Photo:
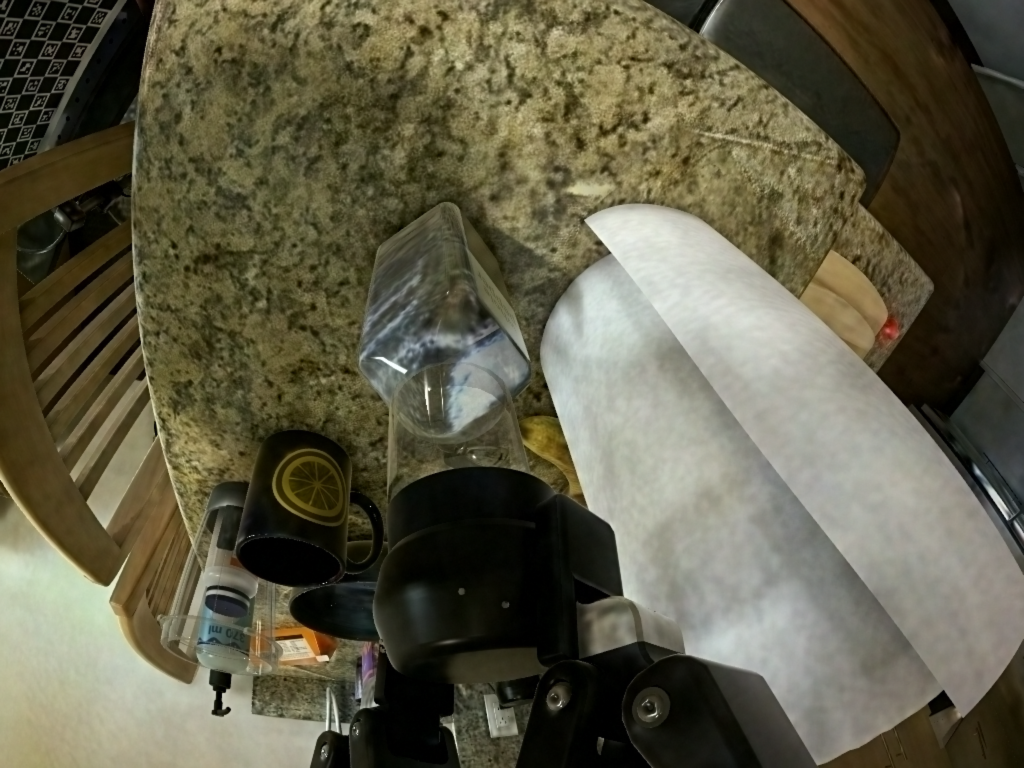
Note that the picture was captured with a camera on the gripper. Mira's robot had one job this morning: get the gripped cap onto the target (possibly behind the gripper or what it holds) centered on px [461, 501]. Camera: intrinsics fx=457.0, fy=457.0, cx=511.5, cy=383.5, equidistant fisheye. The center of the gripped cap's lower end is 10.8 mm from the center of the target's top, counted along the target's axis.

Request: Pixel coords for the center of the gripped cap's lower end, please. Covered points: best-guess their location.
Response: [473, 517]
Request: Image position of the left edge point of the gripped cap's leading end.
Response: [387, 523]
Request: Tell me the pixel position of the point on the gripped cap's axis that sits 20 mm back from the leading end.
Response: [480, 584]
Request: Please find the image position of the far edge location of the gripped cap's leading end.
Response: [478, 555]
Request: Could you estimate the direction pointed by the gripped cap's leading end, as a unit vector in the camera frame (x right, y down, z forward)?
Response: [-0.13, -0.68, 0.73]
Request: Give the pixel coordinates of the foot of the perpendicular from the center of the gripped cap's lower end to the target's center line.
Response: [464, 531]
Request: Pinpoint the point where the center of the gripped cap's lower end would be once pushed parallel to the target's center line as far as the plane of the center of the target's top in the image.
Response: [469, 486]
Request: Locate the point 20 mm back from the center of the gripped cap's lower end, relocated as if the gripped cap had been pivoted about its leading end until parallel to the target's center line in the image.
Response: [483, 582]
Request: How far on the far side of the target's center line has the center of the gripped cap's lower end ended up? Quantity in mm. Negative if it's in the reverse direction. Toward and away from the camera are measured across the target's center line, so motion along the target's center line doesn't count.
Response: -7
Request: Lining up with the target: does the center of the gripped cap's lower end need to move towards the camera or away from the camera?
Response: away
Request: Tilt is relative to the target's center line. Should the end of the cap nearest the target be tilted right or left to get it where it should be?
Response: left
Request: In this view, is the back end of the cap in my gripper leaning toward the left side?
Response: Yes
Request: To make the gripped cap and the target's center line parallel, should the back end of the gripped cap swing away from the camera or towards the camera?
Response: towards
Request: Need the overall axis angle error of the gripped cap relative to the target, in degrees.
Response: 3.2
